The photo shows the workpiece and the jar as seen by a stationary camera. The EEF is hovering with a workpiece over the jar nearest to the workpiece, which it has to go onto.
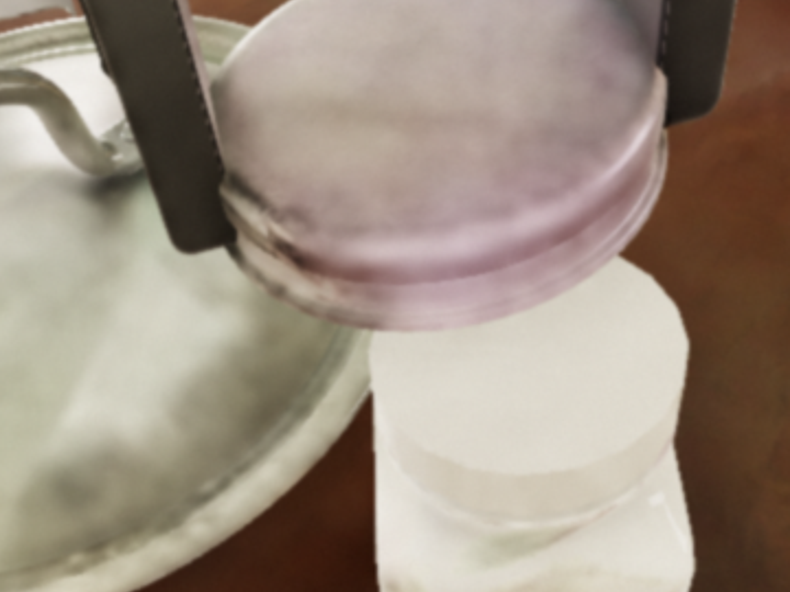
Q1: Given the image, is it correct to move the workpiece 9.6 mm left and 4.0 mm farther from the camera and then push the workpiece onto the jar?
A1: No. That move goes the wrong way. Shift the workpiece 9.6 mm right and 4.0 mm farther from the camera. Then guide it straight on.
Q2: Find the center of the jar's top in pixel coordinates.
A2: [523, 347]
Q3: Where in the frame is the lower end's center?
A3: [430, 168]
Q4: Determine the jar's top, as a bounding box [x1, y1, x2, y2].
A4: [369, 237, 687, 473]
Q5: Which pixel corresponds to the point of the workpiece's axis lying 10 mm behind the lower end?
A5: [422, 86]
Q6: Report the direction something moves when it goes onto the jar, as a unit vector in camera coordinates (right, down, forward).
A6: [0.19, 0.55, 0.81]
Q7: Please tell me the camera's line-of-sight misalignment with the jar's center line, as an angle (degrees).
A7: 41
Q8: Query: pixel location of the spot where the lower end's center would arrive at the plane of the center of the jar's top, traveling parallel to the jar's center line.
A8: [445, 376]
